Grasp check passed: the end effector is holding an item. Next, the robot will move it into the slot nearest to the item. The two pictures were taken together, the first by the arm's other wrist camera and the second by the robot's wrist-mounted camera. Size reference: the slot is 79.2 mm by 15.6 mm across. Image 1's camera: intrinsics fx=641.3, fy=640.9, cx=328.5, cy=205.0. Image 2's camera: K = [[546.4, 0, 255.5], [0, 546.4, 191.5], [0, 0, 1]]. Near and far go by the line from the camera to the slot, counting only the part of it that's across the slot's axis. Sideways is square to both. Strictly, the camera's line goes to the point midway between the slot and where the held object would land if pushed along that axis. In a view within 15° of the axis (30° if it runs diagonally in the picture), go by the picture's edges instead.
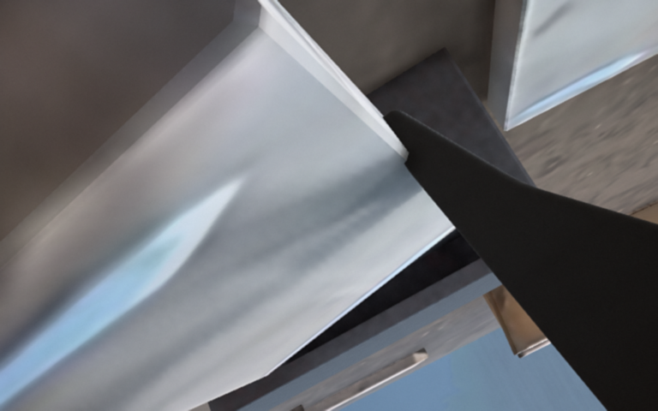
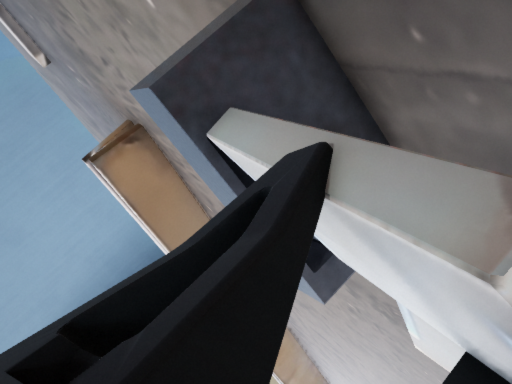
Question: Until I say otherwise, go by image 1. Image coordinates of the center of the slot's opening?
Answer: (379, 284)
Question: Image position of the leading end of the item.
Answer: (349, 280)
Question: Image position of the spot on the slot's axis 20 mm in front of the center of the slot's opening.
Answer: (362, 276)
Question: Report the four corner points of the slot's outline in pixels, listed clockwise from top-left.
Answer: (262, 322), (480, 198), (507, 243), (282, 367)
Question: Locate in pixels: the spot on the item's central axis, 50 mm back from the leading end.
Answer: (291, 286)
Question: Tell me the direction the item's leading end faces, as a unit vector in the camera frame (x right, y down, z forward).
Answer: [0.29, 0.08, 0.95]
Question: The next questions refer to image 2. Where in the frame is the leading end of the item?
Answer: (287, 186)
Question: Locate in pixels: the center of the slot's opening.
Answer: (276, 197)
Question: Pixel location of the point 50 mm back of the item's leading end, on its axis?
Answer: (342, 216)
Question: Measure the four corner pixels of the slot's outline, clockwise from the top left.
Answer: (205, 137), (234, 111), (338, 249), (314, 273)
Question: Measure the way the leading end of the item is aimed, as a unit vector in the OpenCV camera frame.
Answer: [-0.29, -0.20, 0.94]
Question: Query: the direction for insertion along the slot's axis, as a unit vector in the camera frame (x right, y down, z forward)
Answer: [-0.42, -0.13, 0.90]
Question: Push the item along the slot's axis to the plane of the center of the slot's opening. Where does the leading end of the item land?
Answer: (274, 183)
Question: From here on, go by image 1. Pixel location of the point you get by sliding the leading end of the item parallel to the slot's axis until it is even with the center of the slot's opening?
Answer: (360, 284)
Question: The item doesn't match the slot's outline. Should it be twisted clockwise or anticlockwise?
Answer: clockwise
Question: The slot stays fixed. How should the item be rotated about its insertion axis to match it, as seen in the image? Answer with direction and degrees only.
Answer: clockwise 8.2 degrees
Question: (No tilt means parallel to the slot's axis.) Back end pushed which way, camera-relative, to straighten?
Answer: Away from the camera.
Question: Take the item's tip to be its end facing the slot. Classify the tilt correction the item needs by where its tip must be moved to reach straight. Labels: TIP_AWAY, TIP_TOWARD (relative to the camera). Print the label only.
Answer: TIP_TOWARD
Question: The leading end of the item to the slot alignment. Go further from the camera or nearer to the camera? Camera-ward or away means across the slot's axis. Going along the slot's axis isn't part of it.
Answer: Nearer
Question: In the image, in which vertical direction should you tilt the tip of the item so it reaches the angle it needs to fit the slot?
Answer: Down
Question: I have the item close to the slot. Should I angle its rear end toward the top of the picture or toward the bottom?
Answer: Top
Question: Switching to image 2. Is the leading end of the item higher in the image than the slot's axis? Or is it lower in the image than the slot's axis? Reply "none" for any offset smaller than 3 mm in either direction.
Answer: Higher
